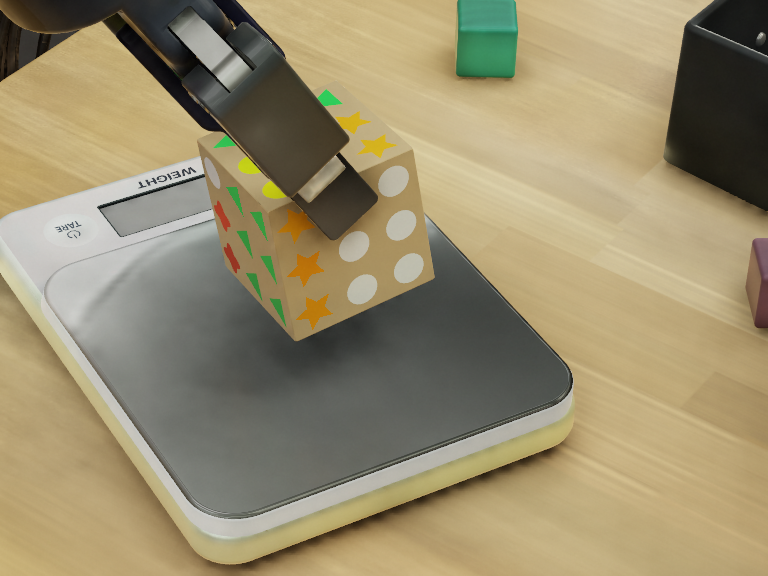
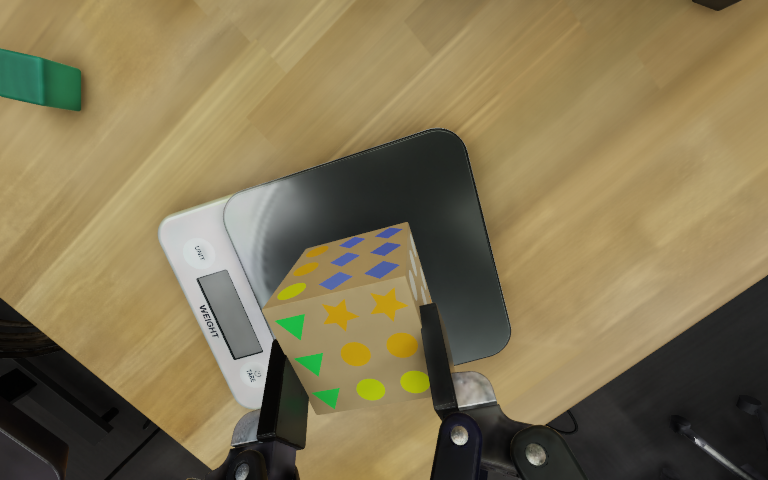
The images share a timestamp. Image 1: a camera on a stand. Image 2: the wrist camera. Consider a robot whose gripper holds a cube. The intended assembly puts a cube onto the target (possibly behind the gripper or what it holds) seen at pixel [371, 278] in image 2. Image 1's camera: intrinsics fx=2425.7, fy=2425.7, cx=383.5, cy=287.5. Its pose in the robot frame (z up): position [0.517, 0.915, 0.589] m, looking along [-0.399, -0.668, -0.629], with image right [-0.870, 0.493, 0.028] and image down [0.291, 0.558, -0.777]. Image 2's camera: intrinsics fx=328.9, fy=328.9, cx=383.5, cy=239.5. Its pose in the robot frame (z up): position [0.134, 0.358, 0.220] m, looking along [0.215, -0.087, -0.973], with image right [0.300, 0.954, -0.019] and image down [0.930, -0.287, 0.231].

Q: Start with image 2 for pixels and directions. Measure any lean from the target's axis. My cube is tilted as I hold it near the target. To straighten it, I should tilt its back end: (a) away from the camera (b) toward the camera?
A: b
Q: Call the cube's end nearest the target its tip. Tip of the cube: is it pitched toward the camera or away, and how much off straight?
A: Toward, 10°
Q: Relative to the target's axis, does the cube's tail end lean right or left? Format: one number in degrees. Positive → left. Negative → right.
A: 2
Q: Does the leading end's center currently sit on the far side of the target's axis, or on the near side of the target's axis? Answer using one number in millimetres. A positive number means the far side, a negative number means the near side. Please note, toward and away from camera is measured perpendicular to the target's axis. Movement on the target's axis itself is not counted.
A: -8.7
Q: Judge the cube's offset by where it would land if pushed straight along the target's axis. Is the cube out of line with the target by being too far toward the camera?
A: Yes
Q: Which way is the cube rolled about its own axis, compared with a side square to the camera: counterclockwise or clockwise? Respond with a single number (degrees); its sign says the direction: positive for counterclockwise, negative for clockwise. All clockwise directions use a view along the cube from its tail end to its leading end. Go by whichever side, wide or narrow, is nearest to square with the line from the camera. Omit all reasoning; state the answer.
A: 29
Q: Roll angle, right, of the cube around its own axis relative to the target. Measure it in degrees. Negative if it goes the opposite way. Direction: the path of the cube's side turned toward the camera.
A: 0
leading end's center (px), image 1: (329, 272)
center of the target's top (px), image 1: (303, 330)
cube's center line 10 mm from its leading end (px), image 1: (324, 250)
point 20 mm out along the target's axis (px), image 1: (304, 287)
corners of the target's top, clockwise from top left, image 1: (26, 274), (381, 163), (594, 389), (210, 531)
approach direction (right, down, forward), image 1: [-0.03, 0.78, 0.63]
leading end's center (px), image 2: (372, 281)
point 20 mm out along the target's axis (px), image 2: (369, 291)
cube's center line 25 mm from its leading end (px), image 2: (366, 308)
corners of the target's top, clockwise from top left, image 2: (211, 200), (460, 118), (517, 350), (301, 407)
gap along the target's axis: 27.0 mm
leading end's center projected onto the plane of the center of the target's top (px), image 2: (374, 265)
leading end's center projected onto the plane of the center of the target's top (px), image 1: (328, 331)
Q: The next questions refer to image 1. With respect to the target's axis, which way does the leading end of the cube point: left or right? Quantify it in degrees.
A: 10 degrees right
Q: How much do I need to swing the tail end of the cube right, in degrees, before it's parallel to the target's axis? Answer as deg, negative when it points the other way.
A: 10
